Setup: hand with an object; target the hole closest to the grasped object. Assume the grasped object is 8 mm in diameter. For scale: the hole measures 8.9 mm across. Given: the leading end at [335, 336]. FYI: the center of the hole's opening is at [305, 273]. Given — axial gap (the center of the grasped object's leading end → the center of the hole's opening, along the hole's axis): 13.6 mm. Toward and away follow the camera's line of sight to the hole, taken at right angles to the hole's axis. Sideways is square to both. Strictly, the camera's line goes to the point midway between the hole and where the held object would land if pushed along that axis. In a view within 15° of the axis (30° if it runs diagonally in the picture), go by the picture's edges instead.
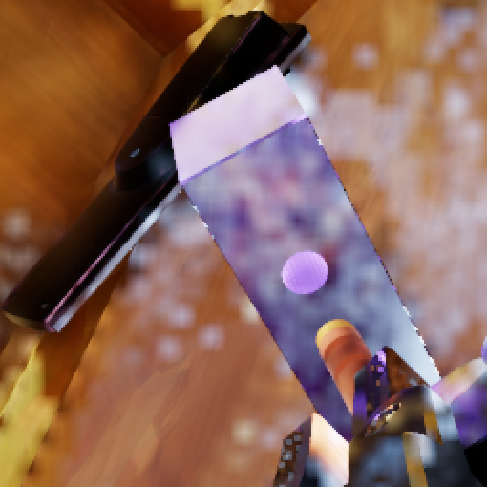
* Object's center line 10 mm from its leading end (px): [352, 366]
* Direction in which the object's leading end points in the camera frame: [-0.24, -0.52, 0.82]
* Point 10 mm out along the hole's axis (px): [314, 295]
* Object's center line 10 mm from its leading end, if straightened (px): [346, 362]
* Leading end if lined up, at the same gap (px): [317, 303]
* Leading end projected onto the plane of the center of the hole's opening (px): [322, 304]
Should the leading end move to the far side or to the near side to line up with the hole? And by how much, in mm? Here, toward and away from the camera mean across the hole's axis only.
Near side, 7.7 mm
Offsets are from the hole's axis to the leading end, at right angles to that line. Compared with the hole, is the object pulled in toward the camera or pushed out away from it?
Pushed out
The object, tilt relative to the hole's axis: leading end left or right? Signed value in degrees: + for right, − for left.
-4
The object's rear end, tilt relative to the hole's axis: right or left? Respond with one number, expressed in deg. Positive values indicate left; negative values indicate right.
-4
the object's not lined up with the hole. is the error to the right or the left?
to the right
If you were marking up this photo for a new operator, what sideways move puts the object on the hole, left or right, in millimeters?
Left, 0.7 mm
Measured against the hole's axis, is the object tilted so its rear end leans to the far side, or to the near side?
Far side
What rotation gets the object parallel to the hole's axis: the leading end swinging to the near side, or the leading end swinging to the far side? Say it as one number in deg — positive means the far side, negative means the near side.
+7
